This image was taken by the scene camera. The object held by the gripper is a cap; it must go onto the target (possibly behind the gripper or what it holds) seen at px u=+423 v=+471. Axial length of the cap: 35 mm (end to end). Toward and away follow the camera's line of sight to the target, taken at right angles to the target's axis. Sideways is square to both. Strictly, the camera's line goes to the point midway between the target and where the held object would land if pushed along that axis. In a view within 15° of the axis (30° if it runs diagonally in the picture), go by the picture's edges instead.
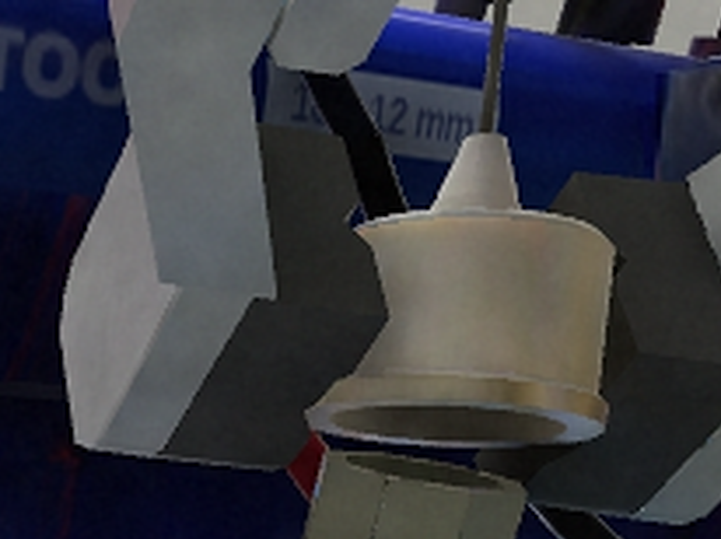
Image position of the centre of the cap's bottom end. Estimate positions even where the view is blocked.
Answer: (445, 424)
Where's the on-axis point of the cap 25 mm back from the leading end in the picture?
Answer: (498, 51)
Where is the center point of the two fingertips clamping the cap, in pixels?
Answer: (352, 433)
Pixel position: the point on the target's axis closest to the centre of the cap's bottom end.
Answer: (435, 427)
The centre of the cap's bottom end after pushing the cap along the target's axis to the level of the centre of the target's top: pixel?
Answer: (432, 468)
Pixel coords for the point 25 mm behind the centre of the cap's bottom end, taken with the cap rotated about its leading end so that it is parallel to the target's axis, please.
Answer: (555, 32)
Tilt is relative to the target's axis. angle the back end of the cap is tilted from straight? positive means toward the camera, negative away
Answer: -15°
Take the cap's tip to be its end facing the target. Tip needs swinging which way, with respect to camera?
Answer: Away from the camera.
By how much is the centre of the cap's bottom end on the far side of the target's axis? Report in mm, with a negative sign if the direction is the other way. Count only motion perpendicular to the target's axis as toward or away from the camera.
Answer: 3
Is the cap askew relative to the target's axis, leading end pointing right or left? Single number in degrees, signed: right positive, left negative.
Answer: 7
